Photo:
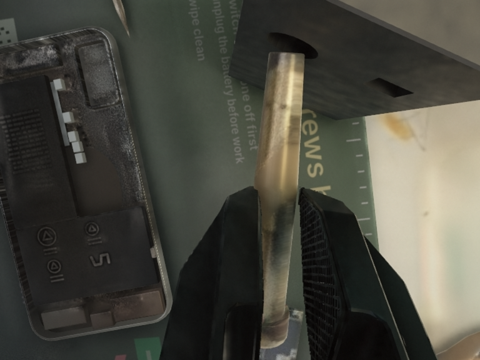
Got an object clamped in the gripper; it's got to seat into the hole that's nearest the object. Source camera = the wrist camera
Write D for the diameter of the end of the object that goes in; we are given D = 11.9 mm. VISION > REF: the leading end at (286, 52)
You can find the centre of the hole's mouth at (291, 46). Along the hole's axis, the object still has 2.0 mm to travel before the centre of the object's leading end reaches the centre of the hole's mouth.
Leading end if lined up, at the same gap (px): (288, 53)
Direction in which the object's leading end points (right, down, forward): [0.05, -0.95, -0.32]
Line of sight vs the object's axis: 88°

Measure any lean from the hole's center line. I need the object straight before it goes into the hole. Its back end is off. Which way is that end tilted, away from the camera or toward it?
Away from the camera.

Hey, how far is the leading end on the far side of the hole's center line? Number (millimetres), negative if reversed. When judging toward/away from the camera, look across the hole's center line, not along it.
0
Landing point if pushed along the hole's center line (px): (289, 45)

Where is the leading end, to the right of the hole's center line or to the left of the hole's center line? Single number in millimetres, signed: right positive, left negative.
-1

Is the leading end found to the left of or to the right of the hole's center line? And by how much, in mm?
Left, 1 mm
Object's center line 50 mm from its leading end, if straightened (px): (215, 232)
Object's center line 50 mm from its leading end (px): (271, 229)

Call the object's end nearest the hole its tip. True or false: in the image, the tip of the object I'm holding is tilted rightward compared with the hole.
False

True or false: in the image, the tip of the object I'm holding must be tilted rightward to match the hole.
True
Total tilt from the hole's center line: 23°
